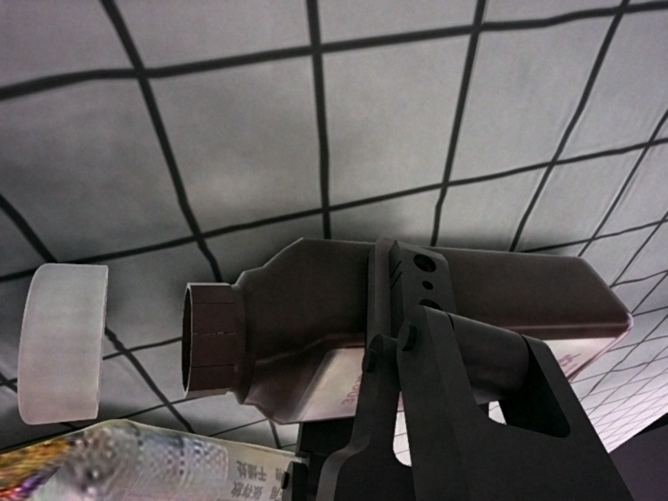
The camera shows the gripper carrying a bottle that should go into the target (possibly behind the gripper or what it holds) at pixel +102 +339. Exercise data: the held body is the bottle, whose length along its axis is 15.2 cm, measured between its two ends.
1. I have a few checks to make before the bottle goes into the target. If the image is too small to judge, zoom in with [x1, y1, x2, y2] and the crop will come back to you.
[0, 110, 390, 500]
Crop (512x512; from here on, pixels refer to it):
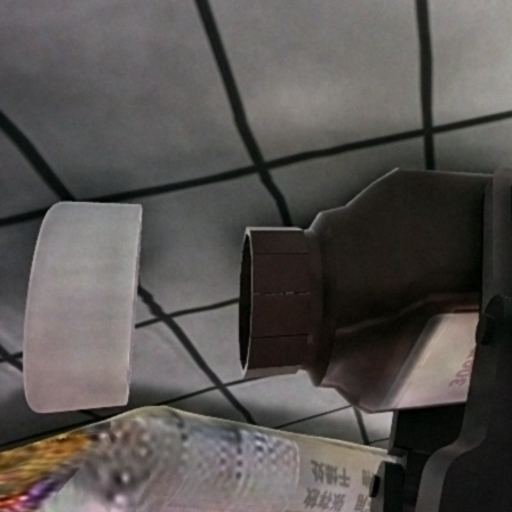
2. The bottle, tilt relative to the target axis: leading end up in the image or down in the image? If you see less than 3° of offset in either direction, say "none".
none
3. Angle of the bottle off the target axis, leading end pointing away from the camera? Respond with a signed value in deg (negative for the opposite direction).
3
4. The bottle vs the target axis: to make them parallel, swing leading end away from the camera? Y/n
No
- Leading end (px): (244, 300)
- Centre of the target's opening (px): (134, 301)
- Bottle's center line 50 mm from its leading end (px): (455, 294)
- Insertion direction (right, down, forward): [-0.89, -0.06, -0.45]
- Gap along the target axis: 20.6 mm
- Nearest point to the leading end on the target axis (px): (246, 298)
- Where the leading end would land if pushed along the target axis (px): (135, 303)
